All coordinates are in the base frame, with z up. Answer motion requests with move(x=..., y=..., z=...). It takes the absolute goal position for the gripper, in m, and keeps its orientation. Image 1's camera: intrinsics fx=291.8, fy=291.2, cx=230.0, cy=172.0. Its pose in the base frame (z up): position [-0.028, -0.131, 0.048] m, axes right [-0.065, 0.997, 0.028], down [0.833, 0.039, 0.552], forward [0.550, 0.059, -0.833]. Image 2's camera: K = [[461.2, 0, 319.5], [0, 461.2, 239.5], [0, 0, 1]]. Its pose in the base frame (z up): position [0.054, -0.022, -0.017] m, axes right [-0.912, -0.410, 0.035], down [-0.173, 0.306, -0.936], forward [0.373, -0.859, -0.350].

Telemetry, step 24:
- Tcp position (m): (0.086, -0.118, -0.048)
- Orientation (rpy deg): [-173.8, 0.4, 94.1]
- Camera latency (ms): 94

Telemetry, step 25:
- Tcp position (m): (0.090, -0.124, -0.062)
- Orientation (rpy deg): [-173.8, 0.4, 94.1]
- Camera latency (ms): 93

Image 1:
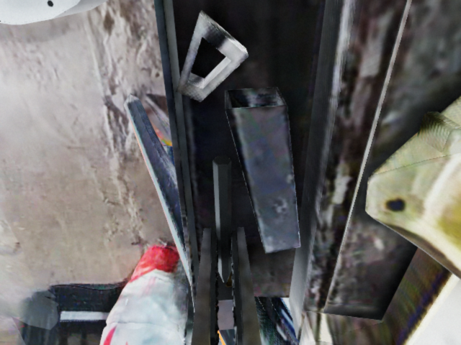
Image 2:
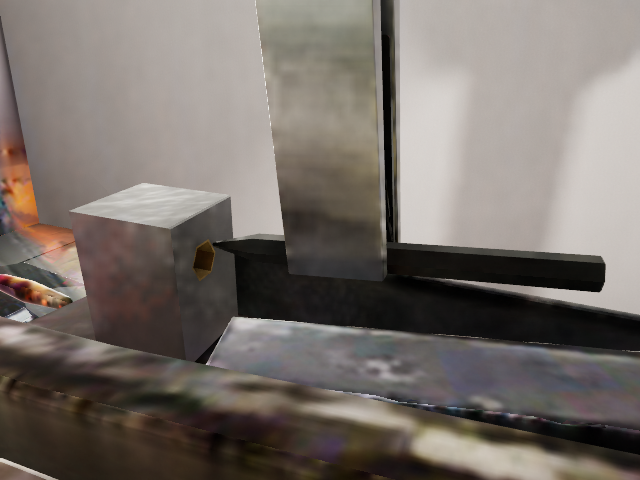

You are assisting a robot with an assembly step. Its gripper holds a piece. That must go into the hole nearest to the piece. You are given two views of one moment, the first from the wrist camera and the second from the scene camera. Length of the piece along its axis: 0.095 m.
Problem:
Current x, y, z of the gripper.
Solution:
(0.090, -0.124, -0.062)
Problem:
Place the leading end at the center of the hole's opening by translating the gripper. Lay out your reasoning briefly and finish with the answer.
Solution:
Now at (0.090, -0.124, -0.062)
Move by (0.001, 0.004, -0.004)
x: 0.090 + 0.001 = 0.091
y: -0.124 + 0.004 = -0.120
z: -0.062 - 0.004 = -0.066
Answer: move(x=0.091, y=-0.120, z=-0.066)
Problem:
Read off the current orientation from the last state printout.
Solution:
[-173.8, 0.4, 94.1]
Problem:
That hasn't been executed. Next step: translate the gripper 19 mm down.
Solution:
move(x=0.090, y=-0.124, z=-0.081)
